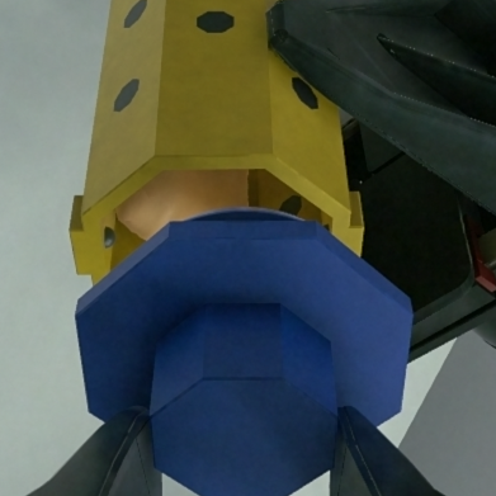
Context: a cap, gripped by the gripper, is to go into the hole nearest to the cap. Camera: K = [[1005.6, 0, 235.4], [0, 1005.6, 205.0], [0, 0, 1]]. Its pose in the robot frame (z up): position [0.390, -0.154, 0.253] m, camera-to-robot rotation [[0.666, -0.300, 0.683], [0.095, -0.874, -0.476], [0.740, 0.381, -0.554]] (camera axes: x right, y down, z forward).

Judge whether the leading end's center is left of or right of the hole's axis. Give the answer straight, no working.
Right
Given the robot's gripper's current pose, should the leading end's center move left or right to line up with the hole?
Left
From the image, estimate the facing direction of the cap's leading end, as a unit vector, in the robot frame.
[0.73, 0.13, -0.67]
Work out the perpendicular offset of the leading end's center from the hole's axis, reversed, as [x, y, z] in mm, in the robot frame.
[0.4, -12.4, -4.9]
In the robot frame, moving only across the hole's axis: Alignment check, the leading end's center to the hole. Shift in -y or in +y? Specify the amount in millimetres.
12.4 mm -y
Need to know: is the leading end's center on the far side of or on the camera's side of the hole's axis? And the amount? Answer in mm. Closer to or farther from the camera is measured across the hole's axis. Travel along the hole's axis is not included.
12.5 mm to the camera's side
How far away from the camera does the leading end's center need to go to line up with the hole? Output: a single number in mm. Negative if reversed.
12.5
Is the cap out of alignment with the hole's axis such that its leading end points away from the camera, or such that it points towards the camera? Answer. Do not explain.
Away
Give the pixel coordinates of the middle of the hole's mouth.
[216, 251]
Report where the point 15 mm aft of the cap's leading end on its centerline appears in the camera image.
[243, 367]
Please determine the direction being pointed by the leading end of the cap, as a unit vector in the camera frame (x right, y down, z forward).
[0.01, -0.59, 0.81]
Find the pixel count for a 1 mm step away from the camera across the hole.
3.8
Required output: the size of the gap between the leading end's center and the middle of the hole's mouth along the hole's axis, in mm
20.7
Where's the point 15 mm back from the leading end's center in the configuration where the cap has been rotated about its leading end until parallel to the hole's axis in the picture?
[245, 378]
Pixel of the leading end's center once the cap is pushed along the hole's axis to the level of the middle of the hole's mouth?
[242, 201]
